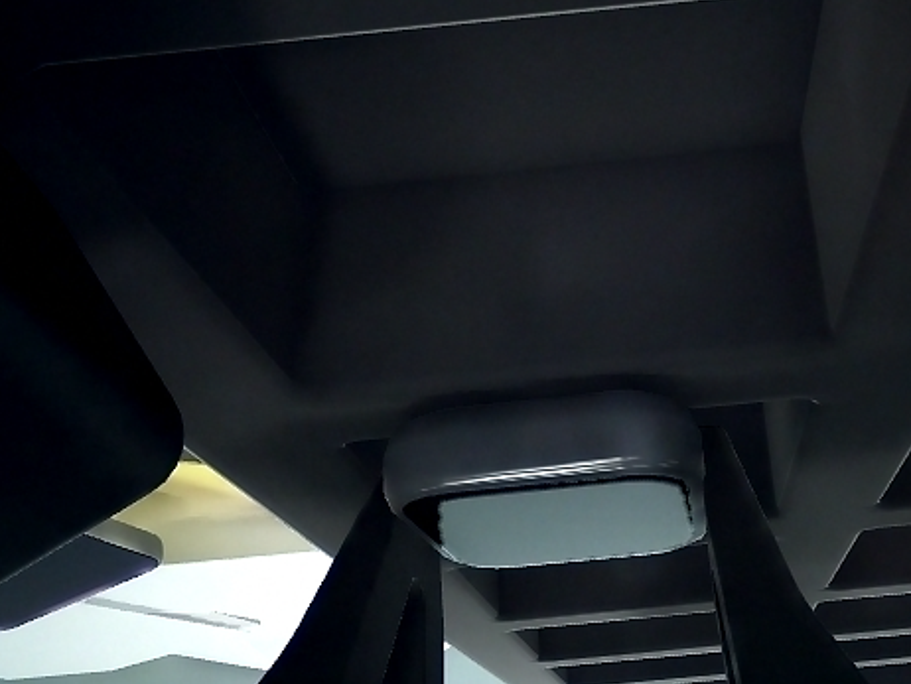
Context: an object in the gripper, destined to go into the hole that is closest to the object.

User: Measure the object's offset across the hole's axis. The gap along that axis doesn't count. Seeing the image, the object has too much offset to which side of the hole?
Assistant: The left
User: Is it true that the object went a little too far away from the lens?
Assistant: No
